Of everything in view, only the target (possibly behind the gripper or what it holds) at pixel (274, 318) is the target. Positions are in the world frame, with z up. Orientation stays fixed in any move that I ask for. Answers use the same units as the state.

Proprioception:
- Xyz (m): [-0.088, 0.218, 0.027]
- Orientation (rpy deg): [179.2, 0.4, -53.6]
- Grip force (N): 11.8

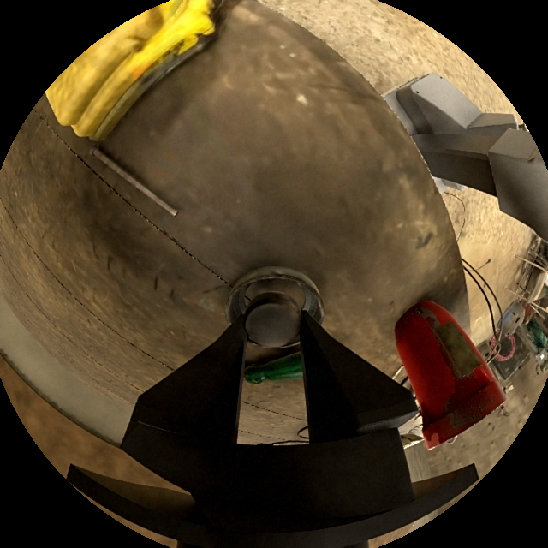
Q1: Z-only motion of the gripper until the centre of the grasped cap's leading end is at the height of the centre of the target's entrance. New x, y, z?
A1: [-0.088, 0.218, 0.020]
